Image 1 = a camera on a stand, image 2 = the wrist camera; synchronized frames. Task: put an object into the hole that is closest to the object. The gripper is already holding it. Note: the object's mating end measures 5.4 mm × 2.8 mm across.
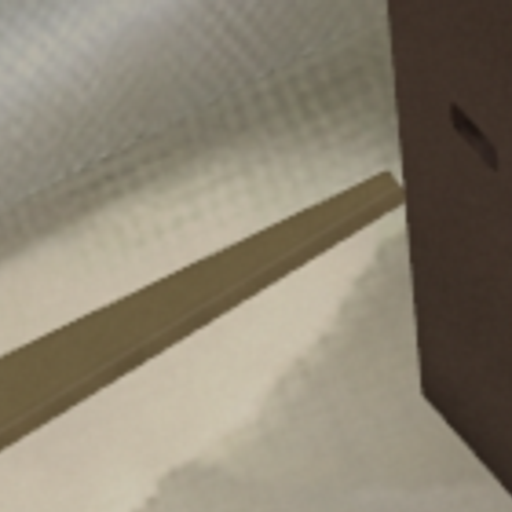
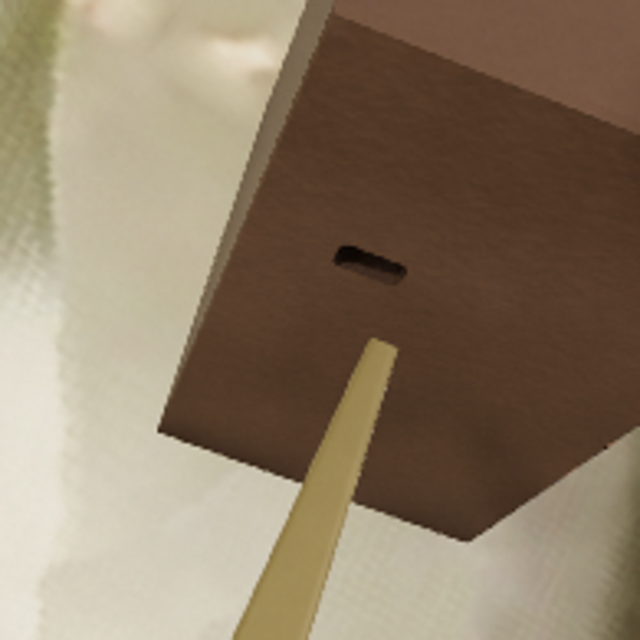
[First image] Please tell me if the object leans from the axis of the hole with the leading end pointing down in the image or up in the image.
down

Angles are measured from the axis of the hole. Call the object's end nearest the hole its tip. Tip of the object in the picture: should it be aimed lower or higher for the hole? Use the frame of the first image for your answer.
higher

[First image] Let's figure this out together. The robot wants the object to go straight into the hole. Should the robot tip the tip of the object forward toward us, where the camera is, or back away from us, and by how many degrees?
Back away from us, 2 degrees.

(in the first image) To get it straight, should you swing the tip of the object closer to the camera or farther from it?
farther

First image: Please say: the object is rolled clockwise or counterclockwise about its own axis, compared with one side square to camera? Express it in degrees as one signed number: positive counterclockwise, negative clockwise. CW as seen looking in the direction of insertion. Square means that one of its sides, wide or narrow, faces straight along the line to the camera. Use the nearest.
33

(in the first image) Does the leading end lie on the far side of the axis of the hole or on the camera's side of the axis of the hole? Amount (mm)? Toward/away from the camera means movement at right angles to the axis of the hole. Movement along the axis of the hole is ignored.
camera's side, 5 mm

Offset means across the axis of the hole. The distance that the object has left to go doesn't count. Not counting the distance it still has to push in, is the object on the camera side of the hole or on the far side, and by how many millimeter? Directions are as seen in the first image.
On the camera side, 5 mm.

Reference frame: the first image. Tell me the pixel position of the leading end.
(397, 185)

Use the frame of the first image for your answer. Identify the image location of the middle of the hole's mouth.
(474, 137)

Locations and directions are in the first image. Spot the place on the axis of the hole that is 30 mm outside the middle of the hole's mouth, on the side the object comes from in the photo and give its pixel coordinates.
(167, 332)

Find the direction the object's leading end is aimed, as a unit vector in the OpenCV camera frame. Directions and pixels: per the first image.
[0.85, -0.50, 0.19]

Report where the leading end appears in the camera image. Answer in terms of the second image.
(382, 346)

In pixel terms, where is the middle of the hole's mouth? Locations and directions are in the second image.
(369, 265)

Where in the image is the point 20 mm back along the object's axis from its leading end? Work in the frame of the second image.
(300, 561)

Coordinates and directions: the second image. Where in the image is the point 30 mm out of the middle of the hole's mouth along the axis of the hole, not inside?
(275, 580)

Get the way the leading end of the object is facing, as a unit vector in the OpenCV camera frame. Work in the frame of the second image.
[0.36, -0.90, 0.26]

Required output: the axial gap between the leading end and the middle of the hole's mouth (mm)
9 mm

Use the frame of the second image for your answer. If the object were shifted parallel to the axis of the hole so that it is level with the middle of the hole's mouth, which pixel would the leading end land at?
(409, 252)

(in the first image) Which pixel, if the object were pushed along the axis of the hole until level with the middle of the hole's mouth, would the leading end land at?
(490, 126)

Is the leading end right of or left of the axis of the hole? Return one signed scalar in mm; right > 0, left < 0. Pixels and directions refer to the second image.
3
